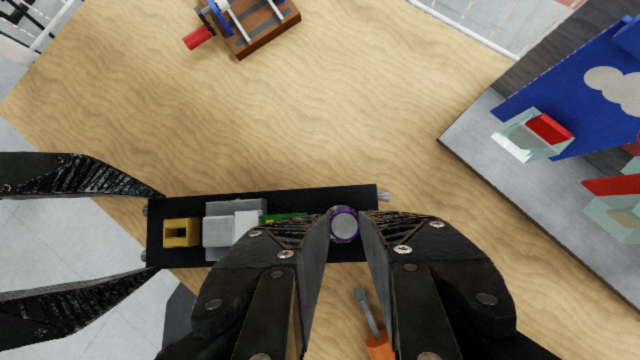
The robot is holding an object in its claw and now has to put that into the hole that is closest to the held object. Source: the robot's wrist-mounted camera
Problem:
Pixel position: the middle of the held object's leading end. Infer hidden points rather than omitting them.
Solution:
(344, 221)
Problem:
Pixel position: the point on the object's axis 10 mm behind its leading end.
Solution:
(344, 226)
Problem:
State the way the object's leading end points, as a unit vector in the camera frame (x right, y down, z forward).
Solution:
[0.10, -0.06, 0.99]
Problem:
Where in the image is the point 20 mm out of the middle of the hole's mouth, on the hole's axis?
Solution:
(340, 226)
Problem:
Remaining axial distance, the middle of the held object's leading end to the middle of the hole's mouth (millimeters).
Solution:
Unclear when looking along the axis: about 0 to 13 mm. A side view would settle it.
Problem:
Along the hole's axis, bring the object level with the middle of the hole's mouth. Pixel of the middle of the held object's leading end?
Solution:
(344, 221)
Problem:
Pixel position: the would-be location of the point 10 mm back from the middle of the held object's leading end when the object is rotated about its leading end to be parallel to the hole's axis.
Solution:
(344, 222)
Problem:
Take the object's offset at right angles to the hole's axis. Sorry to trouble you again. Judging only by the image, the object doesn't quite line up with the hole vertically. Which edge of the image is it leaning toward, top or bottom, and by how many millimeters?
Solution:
Top, 1.5 mm
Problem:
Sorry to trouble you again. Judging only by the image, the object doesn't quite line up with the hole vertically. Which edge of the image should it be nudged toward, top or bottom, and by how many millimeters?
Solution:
Bottom, 1.5 mm
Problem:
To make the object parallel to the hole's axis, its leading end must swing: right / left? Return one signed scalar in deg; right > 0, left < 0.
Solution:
0.1
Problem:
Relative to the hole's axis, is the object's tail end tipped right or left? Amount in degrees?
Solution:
right, 0.1°
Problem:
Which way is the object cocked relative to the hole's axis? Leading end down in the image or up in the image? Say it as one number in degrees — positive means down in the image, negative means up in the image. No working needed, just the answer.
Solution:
-10.6
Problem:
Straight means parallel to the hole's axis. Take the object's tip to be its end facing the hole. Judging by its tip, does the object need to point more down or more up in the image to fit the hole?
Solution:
down
